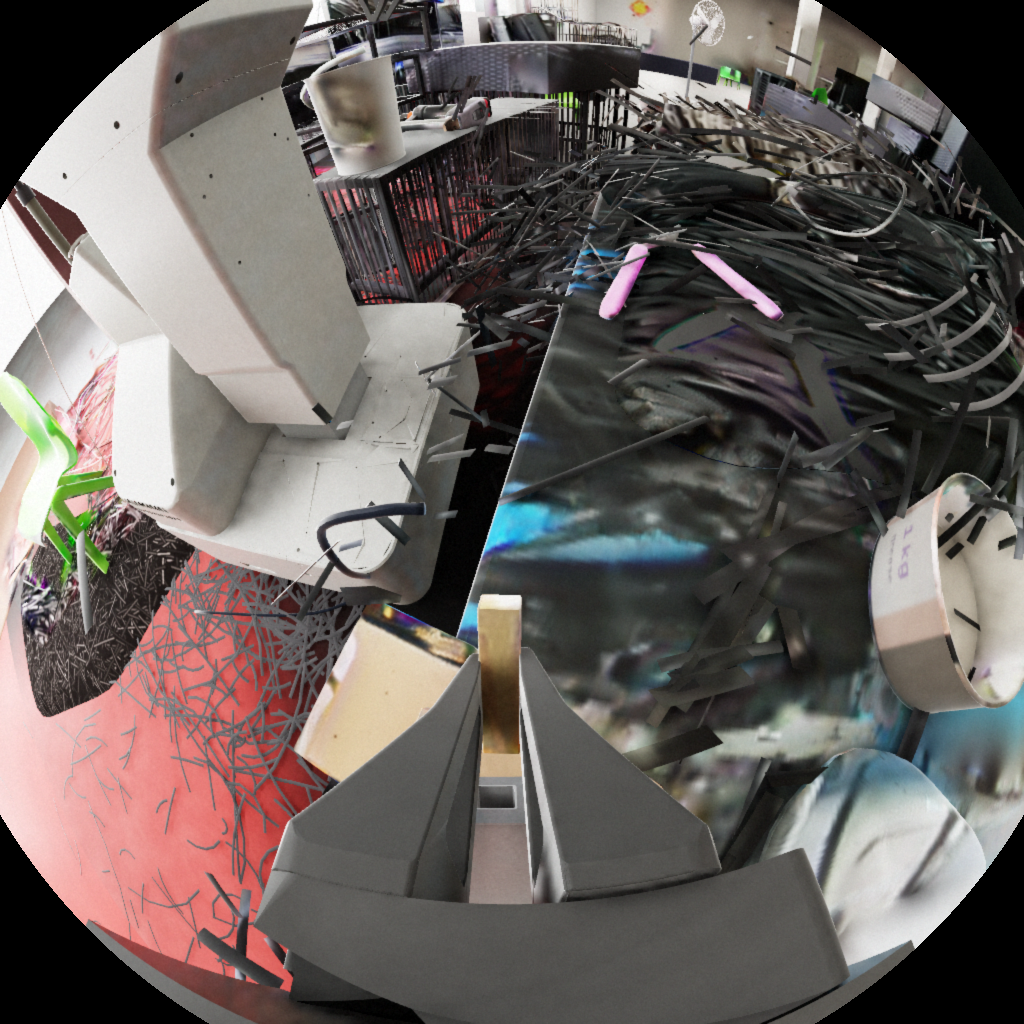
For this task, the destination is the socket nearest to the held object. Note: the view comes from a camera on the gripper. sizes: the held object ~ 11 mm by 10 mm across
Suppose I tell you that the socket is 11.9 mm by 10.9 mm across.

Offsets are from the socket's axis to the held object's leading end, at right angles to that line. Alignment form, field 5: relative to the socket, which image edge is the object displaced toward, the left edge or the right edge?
Right edge
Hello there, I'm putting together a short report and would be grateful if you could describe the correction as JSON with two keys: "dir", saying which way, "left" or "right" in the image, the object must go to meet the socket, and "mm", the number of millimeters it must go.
{"dir": "left", "mm": 2.6}
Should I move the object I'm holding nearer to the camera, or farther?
I should move it nearer.
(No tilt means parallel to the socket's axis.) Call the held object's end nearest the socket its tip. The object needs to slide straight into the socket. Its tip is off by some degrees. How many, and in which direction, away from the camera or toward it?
6 degrees, away from the camera.
